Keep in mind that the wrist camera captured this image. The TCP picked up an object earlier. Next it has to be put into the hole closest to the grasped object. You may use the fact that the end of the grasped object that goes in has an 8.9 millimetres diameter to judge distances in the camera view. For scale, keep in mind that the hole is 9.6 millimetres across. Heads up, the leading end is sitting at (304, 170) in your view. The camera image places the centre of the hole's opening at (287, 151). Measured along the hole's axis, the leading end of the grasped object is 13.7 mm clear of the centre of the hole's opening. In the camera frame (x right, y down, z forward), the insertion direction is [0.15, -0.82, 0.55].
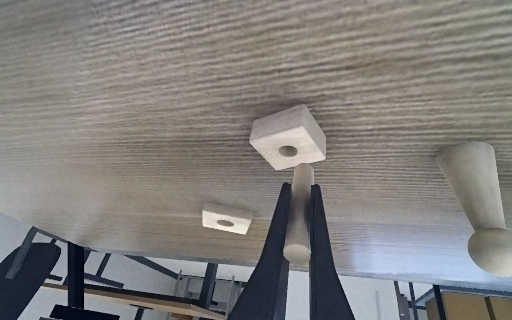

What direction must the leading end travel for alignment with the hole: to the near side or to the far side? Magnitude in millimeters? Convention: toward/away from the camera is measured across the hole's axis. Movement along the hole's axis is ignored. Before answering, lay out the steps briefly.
Leading end at (304, 170), hole at (287, 151)
Gap along the axis ≈ 13.7 mm
Pushed straight in, it lands at (305, 147)
Its miss has a component of 6.2 px to the near side
Scale that way ≈ 1.19 px/mm
Offset = 6.2 / 1.19 = 5.2 mm
Answer: 5.2 mm to the far side
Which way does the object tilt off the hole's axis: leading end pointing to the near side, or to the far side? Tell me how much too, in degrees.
25° to the far side
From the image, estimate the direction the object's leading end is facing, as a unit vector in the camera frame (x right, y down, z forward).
[0.19, -0.51, 0.84]
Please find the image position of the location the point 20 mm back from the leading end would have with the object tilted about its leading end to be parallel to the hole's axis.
(301, 210)
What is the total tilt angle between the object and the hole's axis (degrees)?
25
